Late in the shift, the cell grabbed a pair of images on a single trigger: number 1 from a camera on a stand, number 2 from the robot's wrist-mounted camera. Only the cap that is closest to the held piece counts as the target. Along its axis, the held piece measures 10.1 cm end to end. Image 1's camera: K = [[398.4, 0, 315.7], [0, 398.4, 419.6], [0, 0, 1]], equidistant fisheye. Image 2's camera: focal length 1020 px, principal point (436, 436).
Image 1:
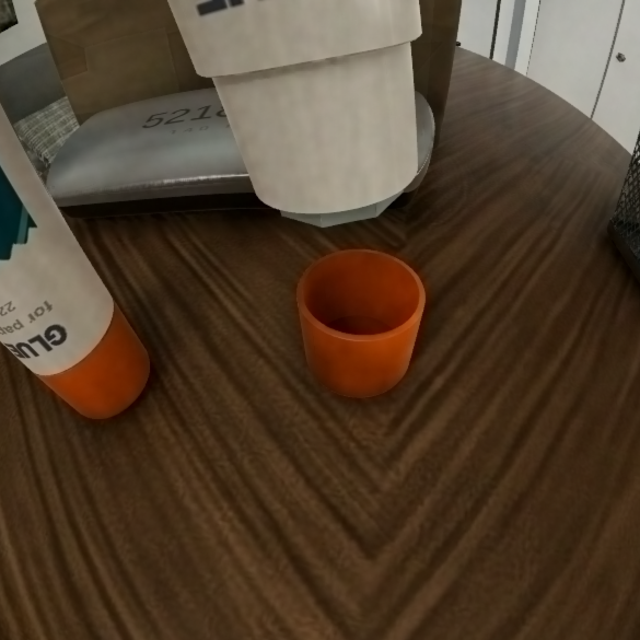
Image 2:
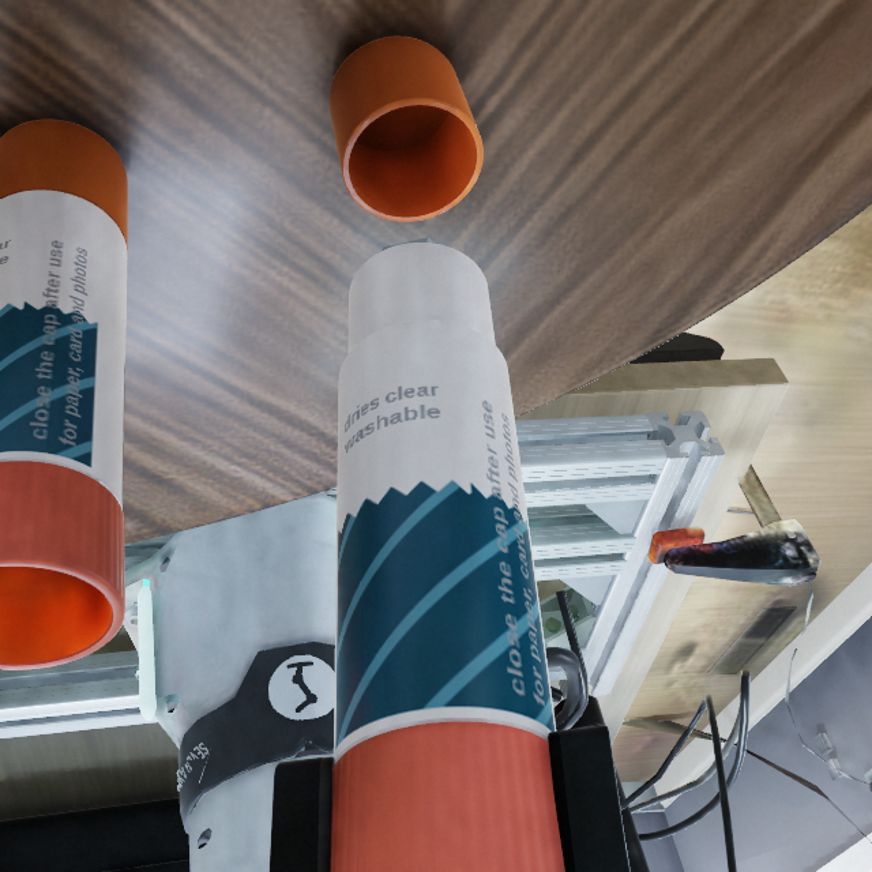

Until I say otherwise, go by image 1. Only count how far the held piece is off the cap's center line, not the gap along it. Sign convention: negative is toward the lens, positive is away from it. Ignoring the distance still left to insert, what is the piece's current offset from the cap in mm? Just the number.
-4.9

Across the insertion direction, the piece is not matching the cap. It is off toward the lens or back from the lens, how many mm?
Toward the lens, 4.9 mm.
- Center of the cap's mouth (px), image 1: (361, 289)
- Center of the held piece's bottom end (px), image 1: (338, 189)
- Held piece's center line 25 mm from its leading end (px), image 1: (303, 27)
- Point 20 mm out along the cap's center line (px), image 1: (364, 208)
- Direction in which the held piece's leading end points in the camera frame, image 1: [0.19, 0.42, 0.89]
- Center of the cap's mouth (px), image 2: (413, 163)
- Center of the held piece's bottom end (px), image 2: (417, 281)
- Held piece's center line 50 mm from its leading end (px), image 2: (431, 523)
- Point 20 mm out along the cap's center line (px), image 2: (433, 230)
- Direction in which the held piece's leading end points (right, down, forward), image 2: [-0.05, -0.76, 0.64]
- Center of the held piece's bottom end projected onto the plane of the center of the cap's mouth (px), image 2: (393, 188)
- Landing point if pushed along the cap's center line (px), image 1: (340, 306)
